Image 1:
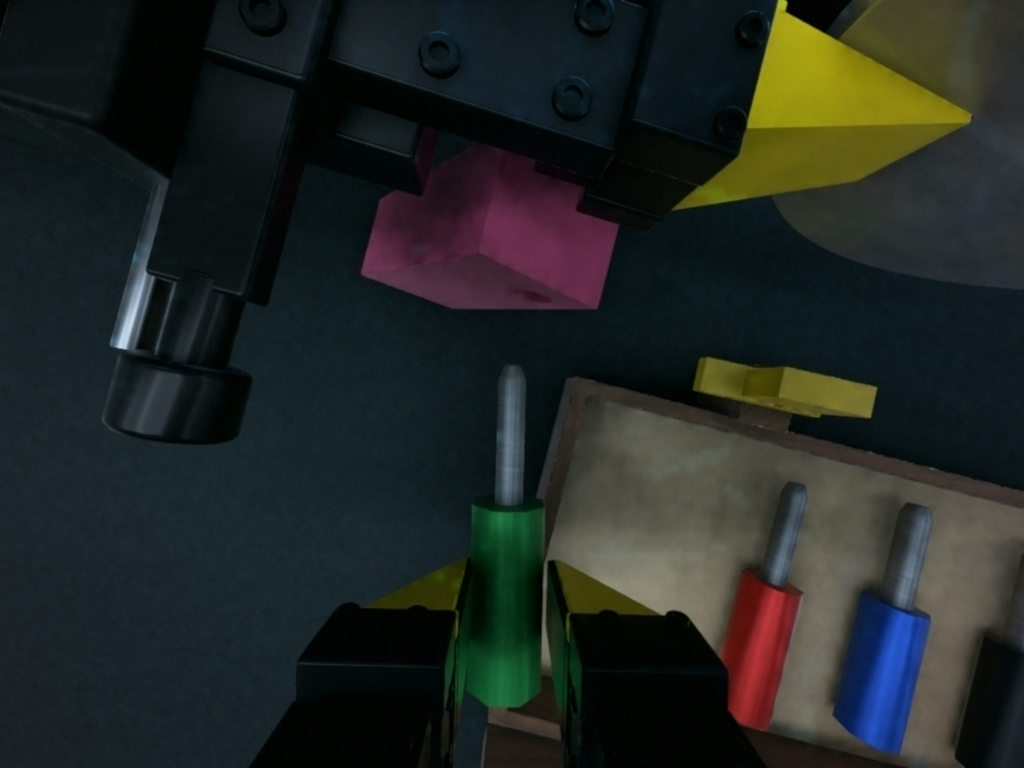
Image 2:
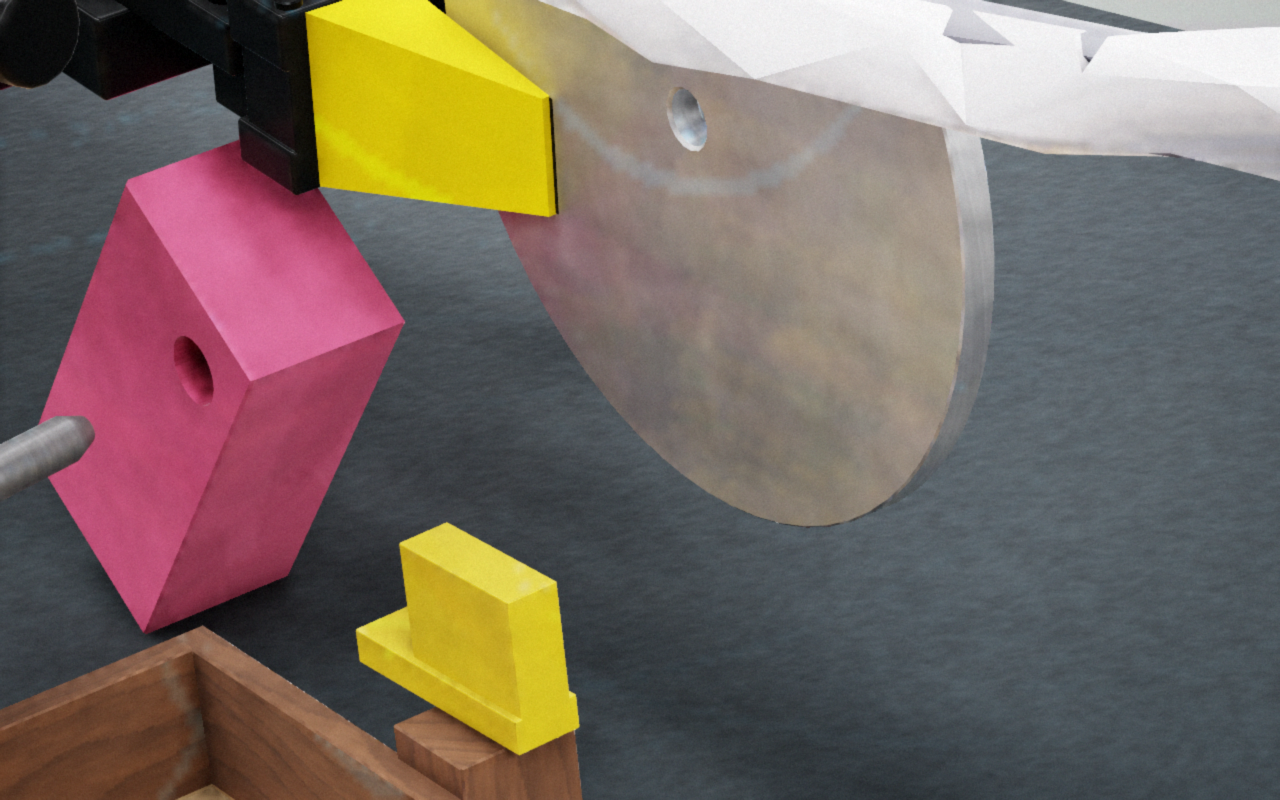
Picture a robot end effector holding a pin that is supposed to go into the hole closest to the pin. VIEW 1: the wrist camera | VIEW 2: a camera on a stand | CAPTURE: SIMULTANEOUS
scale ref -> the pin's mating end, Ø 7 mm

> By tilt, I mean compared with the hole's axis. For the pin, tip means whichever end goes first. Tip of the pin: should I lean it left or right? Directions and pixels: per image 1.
Right.
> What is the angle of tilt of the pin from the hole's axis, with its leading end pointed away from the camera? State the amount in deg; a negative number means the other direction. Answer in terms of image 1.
1.2
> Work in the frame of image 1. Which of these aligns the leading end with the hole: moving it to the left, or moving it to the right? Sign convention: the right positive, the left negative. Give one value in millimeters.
0
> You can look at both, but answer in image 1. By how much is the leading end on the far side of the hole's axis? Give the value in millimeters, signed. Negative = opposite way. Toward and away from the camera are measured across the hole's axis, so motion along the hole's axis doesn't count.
3
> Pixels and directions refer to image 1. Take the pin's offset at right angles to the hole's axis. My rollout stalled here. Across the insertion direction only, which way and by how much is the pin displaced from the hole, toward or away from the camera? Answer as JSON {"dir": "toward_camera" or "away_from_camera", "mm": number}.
{"dir": "away_from_camera", "mm": 3}
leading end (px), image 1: (512, 365)
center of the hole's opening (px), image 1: (531, 296)
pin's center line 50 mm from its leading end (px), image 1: (507, 561)
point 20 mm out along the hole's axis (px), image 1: (512, 373)
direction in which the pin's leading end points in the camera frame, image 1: [0.03, -1.00, 0.03]
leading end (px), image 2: (85, 428)
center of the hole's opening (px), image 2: (193, 371)
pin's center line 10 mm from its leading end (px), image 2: (33, 456)
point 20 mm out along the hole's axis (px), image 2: (71, 418)
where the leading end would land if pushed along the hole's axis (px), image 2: (194, 386)
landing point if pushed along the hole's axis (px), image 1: (529, 298)
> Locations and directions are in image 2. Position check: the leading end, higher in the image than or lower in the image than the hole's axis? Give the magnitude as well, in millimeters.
lower, 2 mm
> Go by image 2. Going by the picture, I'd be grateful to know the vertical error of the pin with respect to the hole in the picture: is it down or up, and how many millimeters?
Down, 2 mm
